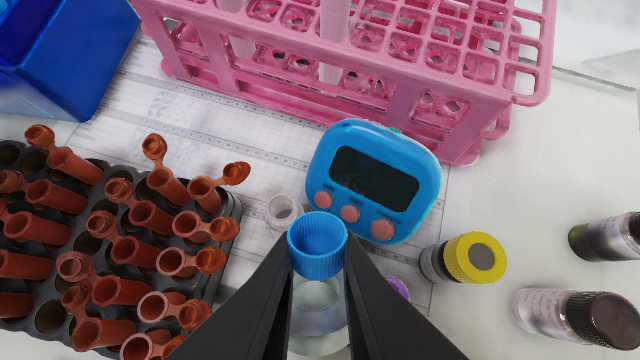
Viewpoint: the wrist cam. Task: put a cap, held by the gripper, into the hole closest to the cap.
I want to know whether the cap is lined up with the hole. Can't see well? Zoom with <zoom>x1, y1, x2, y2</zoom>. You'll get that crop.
<zoom>210, 160, 410, 360</zoom>
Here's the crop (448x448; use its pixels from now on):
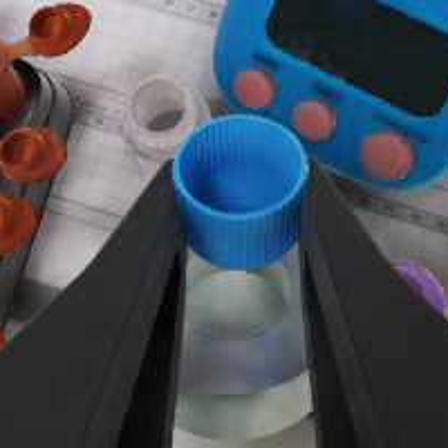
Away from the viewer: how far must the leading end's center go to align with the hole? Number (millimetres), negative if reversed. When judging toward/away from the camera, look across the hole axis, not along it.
+11
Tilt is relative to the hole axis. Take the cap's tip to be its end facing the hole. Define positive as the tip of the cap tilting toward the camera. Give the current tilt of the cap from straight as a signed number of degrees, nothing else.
-12
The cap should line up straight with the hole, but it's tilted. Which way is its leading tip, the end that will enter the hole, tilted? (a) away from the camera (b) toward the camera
a
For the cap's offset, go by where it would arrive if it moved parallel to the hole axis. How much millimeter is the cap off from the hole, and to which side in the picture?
2 mm to the right
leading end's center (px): (241, 216)
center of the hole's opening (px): (232, 286)
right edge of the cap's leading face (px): (304, 214)
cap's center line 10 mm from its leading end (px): (240, 179)
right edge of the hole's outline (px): (290, 285)
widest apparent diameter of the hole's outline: 116 px
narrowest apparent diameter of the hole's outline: 93 px
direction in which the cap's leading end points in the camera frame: [0.02, 0.77, 0.64]
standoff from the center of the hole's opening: 29 mm
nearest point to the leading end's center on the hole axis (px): (230, 175)
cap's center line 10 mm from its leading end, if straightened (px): (241, 170)
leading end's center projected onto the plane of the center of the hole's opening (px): (243, 332)
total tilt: 12 deg
